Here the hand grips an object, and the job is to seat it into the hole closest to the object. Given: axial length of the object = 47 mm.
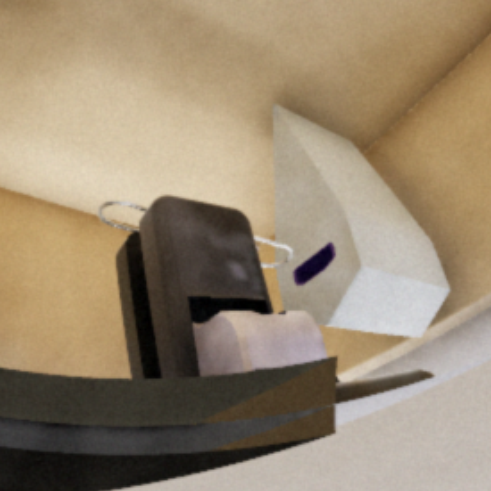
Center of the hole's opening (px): (314, 265)
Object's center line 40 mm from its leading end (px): (133, 214)
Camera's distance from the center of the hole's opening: 12.4 cm
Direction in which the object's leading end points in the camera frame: [0.81, 0.30, 0.51]
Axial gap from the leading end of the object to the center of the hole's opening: 11.9 mm
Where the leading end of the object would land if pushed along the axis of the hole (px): (324, 269)
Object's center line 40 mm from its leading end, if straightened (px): (133, 217)
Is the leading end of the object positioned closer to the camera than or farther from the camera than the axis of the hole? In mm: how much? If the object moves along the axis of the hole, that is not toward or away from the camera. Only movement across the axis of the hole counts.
Closer, 4.5 mm
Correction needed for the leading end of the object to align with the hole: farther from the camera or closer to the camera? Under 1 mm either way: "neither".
Farther
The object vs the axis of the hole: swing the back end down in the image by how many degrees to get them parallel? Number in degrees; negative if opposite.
1
